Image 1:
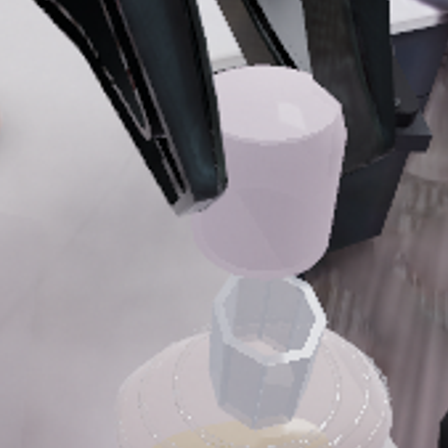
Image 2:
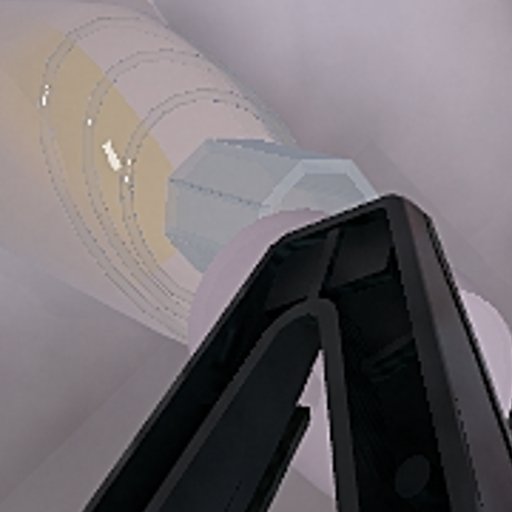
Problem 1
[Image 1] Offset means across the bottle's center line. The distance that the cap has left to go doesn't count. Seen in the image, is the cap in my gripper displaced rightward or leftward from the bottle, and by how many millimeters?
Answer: Leftward, 3.4 mm
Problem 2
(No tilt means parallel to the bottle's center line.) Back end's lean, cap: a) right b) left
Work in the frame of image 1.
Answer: b
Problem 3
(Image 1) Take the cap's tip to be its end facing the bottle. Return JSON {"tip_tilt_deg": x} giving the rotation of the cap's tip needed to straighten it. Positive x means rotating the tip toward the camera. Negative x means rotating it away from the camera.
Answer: {"tip_tilt_deg": -4}
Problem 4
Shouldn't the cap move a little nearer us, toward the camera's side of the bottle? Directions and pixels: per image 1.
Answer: Yes
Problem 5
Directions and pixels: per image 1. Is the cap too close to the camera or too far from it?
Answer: Too far
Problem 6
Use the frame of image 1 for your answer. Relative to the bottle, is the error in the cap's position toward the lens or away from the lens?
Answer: Away from the lens
